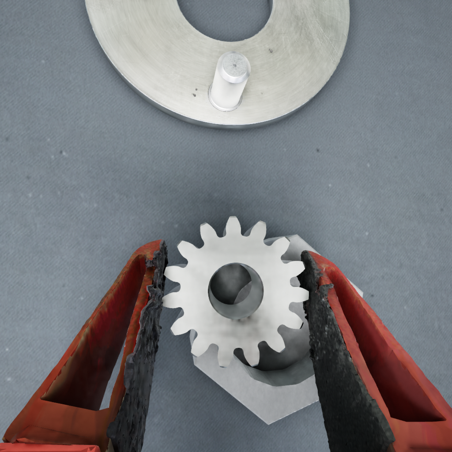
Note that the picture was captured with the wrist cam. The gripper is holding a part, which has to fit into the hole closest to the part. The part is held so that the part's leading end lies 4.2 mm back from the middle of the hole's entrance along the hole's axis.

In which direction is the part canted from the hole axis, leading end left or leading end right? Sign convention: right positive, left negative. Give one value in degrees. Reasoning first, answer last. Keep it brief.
Leading end at [230, 283]
20 mm back along its center line: [234, 288]
If it were straight, that would be at [242, 289]
The difference has a component of 7.7 px left
At about 3.28 px/mm, that's 7.7 / 3.28 = 2.3 mm
Its back end leans asin(2.3 / 20) = 7° that way, so its leading end points right
=> +7
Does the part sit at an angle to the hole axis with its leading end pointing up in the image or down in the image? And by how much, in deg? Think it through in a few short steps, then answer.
Leading end at [230, 283]
20 mm back along its center line: [234, 288]
If it were straight, that would be at [242, 289]
The difference has a component of 1.2 px up in the image
At about 3.38 px/mm, that's 1.2 / 3.38 = 0.4 mm
Its back end leans asin(0.4 / 20) = 1° that way, so its leading end points down in the image
=> down, 1°
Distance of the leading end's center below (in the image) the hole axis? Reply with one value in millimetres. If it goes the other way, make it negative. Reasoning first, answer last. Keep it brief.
Leading end at [230, 283], hole at [283, 327]
Gap along the axis ≈ 4.2 mm
Pushed straight in, it lands at [228, 282]
Its miss has a component of 46.4 px up in the image
Scale that way ≈ 2.69 px/mm
Offset = 46.4 / 2.69 = 17.2 mm
=> -17.2
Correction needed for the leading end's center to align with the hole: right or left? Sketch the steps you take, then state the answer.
Leading end at [230, 283], hole at [283, 327]
Gap along the axis ≈ 4.2 mm
Pushed straight in, it lands at [228, 282]
Its miss has a component of 54.4 px left
Scale that way ≈ 2.57 px/mm
Offset = 54.4 / 2.57 = 21.2 mm
=> right
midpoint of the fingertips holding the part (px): [234, 262]
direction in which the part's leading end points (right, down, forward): [-0.04, 0.10, 0.99]
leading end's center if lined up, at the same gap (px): [287, 329]
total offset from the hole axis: 27.3 mm
